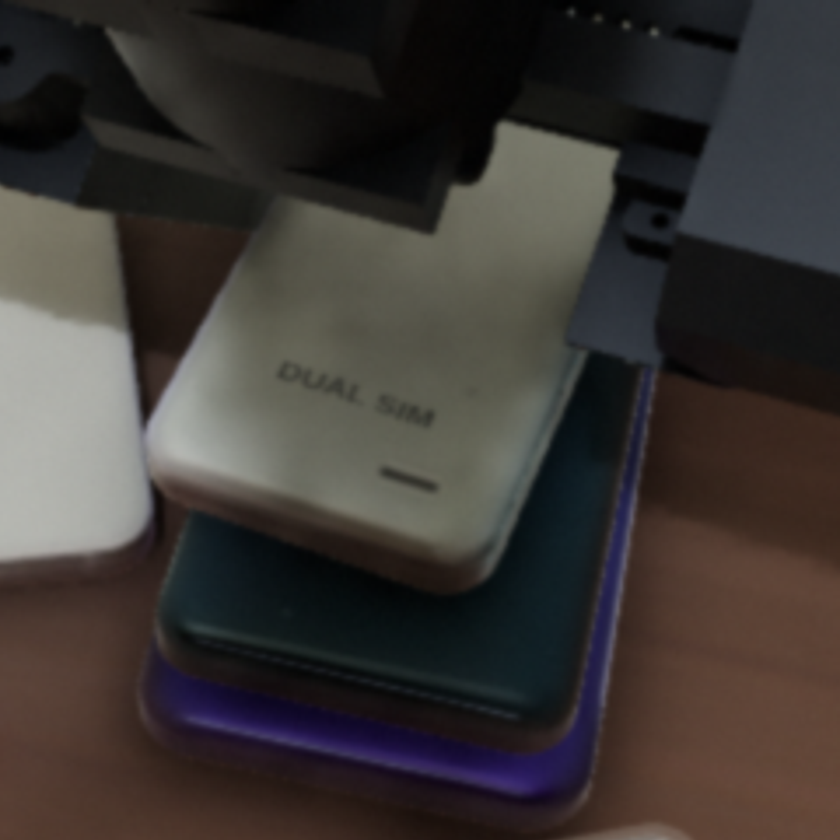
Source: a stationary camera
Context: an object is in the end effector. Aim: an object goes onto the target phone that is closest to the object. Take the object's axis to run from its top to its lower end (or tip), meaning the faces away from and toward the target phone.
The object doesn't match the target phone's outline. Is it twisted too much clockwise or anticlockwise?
clockwise

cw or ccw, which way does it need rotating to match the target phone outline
ccw

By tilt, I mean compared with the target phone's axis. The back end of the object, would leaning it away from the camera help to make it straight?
Yes

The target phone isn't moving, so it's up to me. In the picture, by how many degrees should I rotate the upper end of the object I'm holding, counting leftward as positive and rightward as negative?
-4°

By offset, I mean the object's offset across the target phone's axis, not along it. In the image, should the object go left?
No

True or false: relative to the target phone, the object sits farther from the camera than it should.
True
